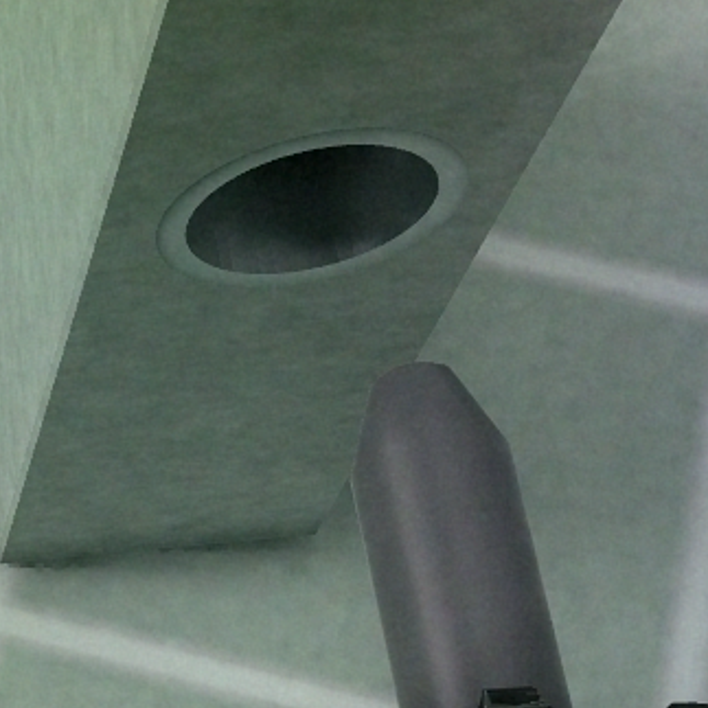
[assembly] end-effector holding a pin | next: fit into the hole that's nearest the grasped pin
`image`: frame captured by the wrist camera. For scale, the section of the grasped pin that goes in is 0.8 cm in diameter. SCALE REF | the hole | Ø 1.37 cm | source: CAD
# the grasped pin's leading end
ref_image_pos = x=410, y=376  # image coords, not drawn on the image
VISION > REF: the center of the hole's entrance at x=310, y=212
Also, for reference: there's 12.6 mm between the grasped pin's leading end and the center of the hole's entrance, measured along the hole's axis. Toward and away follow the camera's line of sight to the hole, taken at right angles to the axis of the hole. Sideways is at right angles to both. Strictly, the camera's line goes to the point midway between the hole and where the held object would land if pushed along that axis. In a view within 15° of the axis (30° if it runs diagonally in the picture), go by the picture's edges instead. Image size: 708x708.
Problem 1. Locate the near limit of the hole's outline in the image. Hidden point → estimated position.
x=296, y=153
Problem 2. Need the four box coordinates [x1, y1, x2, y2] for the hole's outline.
[185, 144, 439, 274]
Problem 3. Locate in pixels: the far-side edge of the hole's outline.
x=324, y=266
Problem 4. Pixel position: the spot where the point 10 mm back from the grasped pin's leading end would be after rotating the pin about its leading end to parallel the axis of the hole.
x=450, y=553
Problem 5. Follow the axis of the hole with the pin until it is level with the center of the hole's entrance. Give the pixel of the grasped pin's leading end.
x=362, y=167
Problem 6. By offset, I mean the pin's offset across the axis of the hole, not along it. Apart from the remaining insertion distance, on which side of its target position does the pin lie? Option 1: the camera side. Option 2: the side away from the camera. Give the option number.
1
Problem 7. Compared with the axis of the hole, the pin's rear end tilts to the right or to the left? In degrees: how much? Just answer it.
0.2° left
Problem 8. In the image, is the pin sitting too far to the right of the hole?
Yes
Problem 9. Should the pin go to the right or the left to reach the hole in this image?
The left
